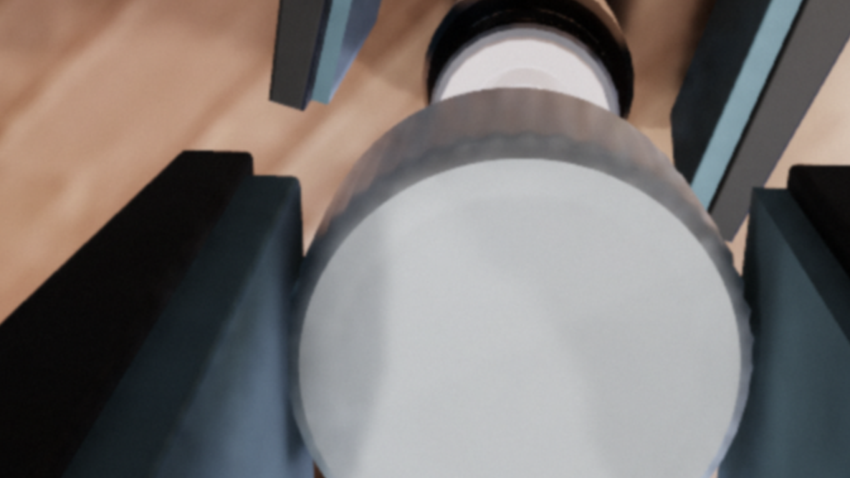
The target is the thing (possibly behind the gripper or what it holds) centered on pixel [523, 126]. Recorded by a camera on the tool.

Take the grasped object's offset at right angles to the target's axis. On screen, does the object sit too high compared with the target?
No
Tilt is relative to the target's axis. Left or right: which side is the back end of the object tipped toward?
Right
